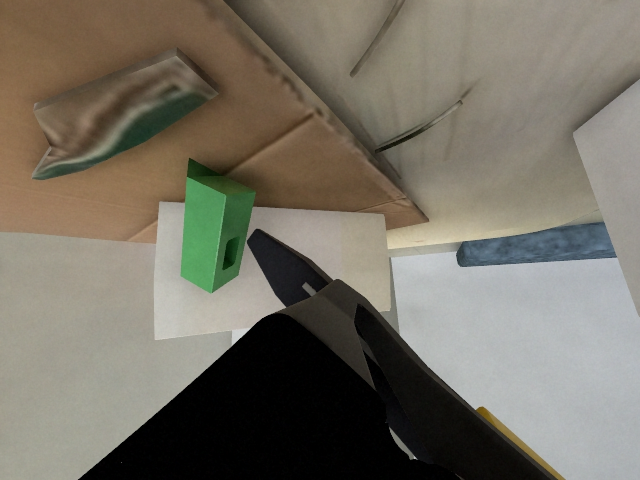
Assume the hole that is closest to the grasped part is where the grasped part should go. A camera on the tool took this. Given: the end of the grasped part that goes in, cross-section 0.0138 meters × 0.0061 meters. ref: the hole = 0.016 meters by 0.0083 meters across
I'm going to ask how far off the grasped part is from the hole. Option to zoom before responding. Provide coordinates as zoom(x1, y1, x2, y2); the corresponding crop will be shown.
zoom(170, 150, 320, 300)
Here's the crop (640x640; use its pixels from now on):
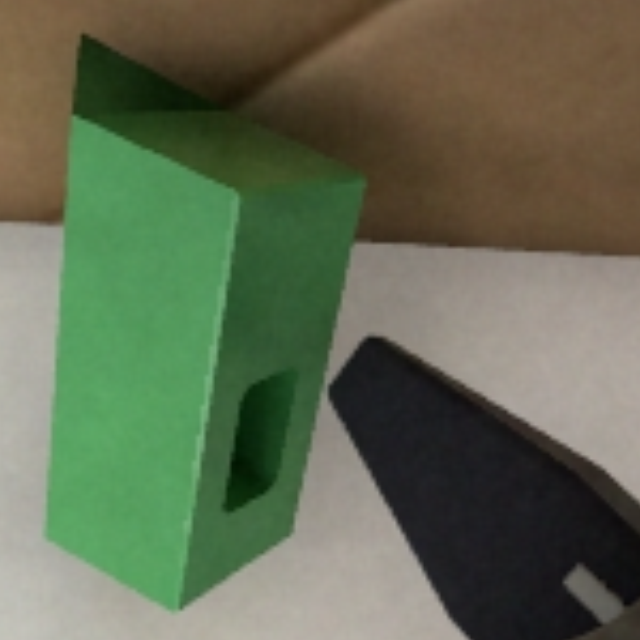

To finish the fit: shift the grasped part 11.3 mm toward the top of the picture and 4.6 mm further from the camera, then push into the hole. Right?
No. That move goes the wrong way. Tilt the grasped part's tail end 17.3° toward the top of the picture and 2.3° further from the camera, pivoting on its leading end. Turn it 16.2° anticlockwise, as seen from its tail end. Shift the grasped part 11.3 mm toward the bottom of the picture and 4.6 mm further from the camera. Then push it straight in.

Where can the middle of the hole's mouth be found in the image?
(260, 440)

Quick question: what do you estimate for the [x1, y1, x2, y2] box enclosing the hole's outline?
[221, 363, 300, 518]

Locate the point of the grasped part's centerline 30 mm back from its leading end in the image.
(555, 570)

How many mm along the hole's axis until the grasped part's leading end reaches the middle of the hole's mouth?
6.6 mm

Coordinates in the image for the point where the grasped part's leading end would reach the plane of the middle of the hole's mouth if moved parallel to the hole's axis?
(297, 335)

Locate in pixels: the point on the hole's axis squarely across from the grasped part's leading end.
(312, 468)
